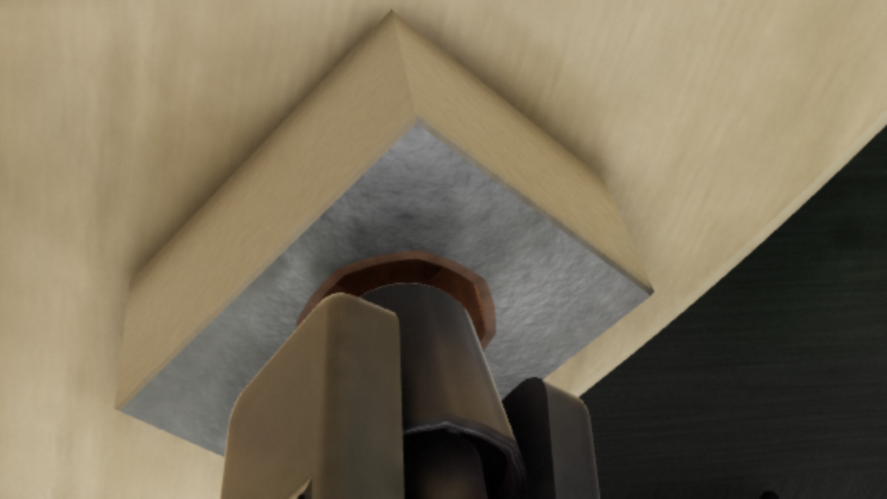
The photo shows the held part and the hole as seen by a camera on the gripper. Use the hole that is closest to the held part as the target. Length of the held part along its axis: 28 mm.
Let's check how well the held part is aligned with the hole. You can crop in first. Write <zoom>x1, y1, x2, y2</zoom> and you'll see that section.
<zoom>150, 29, 620, 499</zoom>
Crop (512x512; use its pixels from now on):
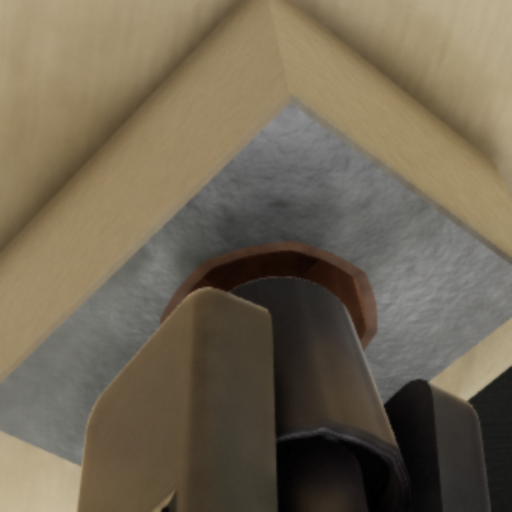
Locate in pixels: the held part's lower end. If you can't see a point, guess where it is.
(274, 339)
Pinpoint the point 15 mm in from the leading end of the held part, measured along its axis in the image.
(293, 445)
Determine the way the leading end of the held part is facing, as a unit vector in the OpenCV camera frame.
[-0.14, -0.55, 0.83]
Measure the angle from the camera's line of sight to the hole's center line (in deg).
45
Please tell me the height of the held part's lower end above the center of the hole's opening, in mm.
5.1
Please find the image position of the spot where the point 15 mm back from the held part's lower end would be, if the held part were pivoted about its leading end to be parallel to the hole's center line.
(294, 458)
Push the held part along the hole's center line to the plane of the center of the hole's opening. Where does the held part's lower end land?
(269, 304)
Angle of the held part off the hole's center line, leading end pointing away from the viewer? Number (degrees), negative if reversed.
+7
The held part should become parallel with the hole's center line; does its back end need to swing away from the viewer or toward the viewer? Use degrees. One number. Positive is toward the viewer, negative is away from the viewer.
-7
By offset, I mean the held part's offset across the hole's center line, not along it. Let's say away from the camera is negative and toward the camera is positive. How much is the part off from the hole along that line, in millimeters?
+3.0 mm
